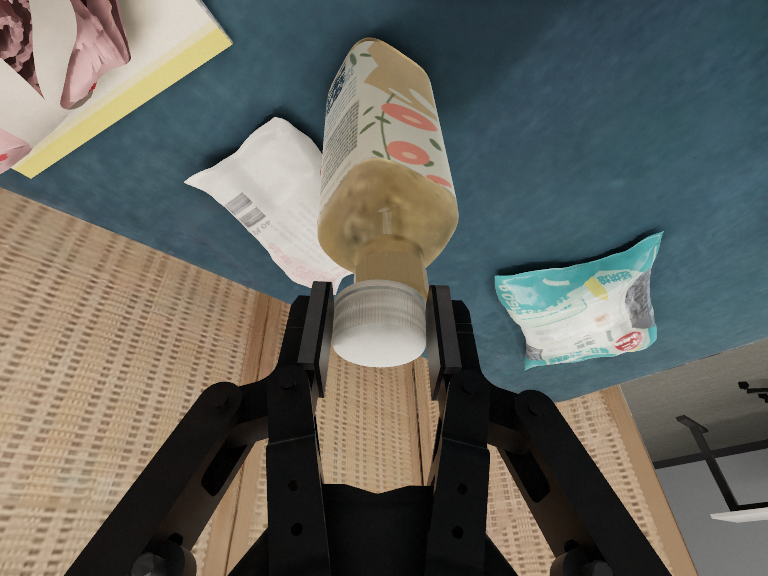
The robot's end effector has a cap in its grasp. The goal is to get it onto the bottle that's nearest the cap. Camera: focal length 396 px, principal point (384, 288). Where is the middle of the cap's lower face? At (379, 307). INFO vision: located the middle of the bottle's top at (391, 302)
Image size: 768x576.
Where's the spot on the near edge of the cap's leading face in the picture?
(377, 278)

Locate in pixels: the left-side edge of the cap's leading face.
(333, 308)

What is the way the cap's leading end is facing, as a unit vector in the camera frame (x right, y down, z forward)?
[0.01, -0.80, 0.60]

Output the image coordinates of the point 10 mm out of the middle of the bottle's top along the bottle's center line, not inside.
(393, 323)

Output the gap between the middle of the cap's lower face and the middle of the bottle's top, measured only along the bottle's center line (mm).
3.7 mm

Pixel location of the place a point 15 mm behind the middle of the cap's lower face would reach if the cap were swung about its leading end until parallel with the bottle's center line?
(381, 339)

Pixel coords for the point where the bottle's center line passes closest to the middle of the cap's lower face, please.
(392, 310)

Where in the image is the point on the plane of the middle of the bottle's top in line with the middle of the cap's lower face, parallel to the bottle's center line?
(379, 300)

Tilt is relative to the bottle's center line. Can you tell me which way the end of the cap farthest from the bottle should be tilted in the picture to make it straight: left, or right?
Right

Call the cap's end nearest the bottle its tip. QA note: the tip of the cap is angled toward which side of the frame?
Right
